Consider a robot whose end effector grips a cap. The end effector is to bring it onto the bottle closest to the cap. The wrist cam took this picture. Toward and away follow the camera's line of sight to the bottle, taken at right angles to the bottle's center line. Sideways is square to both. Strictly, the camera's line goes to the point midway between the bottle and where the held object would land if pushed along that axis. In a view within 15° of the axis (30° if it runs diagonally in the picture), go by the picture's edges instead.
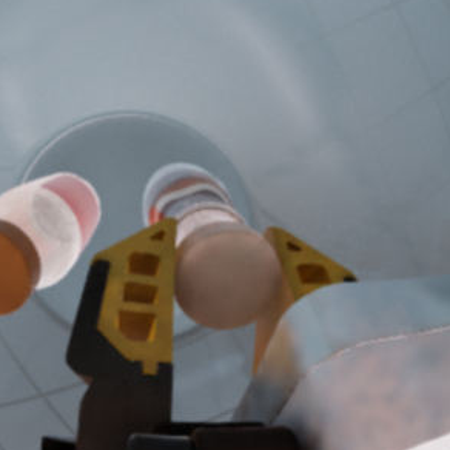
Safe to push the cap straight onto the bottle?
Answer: Yes. It's lined up and straight, so push it straight on.
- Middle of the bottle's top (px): (214, 256)
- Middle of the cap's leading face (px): (222, 270)
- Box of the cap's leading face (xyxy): [170, 220, 272, 315]
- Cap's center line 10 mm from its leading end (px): (227, 279)
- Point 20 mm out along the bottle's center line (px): (223, 272)
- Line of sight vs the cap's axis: 22.1 deg
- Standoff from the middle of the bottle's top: 18.0 mm
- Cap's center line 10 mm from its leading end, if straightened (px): (228, 279)
